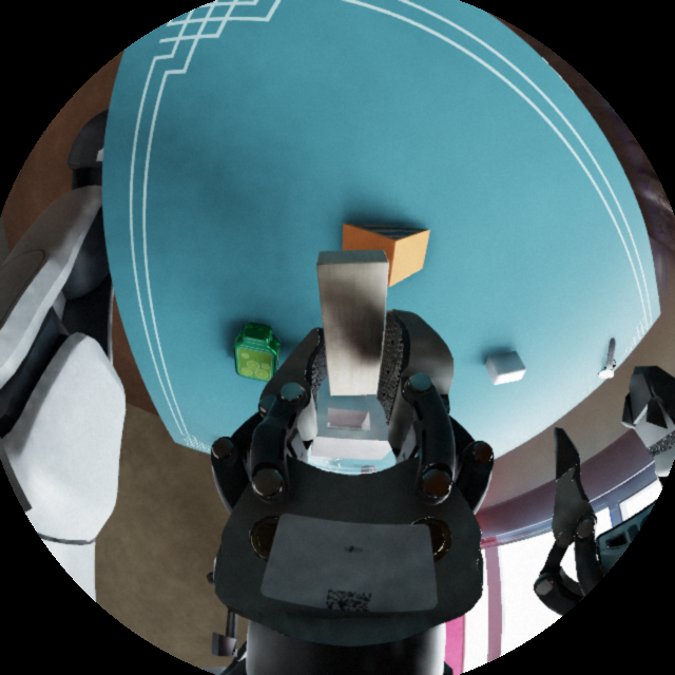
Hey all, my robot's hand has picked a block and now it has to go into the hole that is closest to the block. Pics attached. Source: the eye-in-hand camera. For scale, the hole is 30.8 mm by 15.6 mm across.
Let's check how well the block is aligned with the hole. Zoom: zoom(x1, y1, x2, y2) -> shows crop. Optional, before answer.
zoom(240, 230, 490, 480)
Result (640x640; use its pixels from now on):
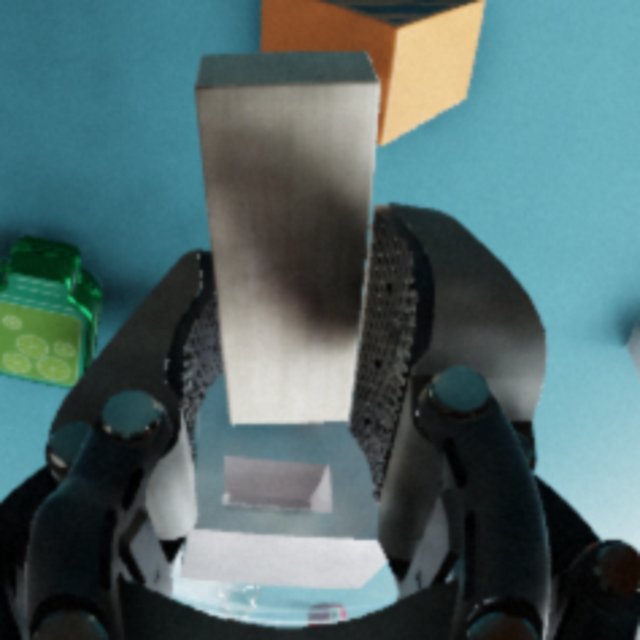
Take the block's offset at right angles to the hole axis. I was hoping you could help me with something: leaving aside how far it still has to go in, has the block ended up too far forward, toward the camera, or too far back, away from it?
back
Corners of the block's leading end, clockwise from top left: (231, 380), (342, 377), (348, 421), (230, 425)
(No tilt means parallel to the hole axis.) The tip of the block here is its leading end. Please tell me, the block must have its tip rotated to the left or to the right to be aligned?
To the left.
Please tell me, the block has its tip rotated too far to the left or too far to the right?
Too far to the right.
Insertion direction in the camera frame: [-0.16, 0.71, 0.68]
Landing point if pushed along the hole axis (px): (270, 450)
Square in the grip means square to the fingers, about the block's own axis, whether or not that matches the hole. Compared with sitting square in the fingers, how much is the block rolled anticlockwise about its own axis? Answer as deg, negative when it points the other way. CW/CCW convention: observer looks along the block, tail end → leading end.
2
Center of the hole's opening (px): (278, 484)
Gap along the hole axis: 26 mm
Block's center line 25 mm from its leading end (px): (288, 335)
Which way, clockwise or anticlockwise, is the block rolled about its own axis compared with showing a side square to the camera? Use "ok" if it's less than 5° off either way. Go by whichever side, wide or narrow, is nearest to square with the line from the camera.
ok
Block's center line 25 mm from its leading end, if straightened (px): (310, 339)
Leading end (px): (288, 400)
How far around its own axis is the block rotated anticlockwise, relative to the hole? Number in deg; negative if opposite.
1
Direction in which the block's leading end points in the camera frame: [0.05, 0.75, 0.66]
